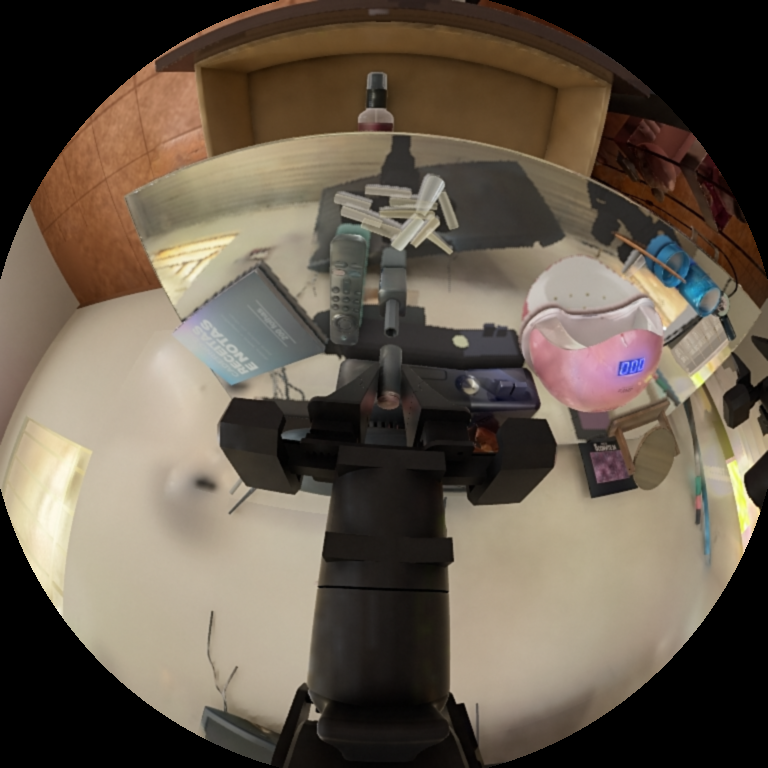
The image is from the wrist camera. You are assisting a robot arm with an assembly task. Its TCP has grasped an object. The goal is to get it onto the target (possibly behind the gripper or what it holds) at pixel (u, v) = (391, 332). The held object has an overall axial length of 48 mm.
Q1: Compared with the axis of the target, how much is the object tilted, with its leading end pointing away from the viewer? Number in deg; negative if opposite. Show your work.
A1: Leading end at [391, 350]
30 mm back along its center line: [389, 384]
If it were straight, that would be at [389, 381]
The difference has a component of 2.9 px away from the viewer
At about 0.81 px/mm, that's 2.9 / 0.81 = 3.6 mm
Its back end leans asin(3.6 / 30) = 7° that way, so its leading end points toward the viewer
=> -7
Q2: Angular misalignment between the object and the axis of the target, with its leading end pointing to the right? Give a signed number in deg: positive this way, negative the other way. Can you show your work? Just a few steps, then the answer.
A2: Leading end at [391, 350]
30 mm back along its center line: [389, 384]
If it were straight, that would be at [389, 381]
The difference has a component of 0.4 px to the left
At about 1.37 px/mm, that's 0.4 / 1.37 = 0.3 mm
Its back end leans asin(0.3 / 30) = 1° that way, so its leading end points to the right
=> 1
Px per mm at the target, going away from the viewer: 0.9
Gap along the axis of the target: 23.1 mm
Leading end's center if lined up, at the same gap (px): [390, 352]
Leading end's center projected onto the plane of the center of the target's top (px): [391, 331]
